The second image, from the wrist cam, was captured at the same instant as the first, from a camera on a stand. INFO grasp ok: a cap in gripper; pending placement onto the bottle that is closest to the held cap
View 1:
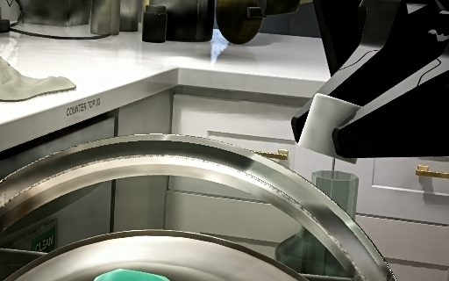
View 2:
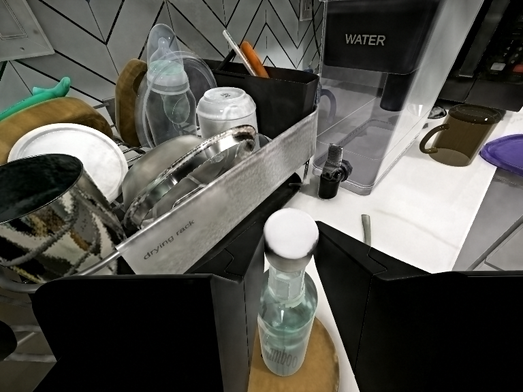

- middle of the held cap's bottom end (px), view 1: (326, 155)
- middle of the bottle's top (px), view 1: (335, 175)
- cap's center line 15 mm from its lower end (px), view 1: (338, 117)
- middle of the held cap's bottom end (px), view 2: (288, 248)
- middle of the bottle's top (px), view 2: (287, 266)
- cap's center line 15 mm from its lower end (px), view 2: (290, 236)
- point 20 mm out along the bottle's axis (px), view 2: (288, 240)
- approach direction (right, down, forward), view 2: [0.05, 0.75, 0.66]
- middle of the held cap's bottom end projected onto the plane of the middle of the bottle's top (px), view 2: (287, 258)
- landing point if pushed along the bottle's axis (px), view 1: (324, 175)

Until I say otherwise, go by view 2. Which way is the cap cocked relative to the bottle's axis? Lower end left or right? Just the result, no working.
left

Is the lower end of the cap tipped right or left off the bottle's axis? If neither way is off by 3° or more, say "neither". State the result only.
neither

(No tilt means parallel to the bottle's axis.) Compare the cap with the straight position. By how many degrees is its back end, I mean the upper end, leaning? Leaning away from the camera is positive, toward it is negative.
-17°

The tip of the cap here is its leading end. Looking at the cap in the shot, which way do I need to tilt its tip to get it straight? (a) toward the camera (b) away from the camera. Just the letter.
a

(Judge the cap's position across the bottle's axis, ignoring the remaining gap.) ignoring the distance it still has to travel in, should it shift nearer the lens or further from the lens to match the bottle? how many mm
nearer the lens, 4.6 mm

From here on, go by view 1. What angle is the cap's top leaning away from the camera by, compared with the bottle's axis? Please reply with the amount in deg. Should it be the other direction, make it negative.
10

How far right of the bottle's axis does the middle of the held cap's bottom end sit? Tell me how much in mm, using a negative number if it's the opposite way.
-3.9

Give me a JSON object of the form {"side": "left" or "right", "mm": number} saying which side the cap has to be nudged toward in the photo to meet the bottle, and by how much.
{"side": "right", "mm": 3.9}
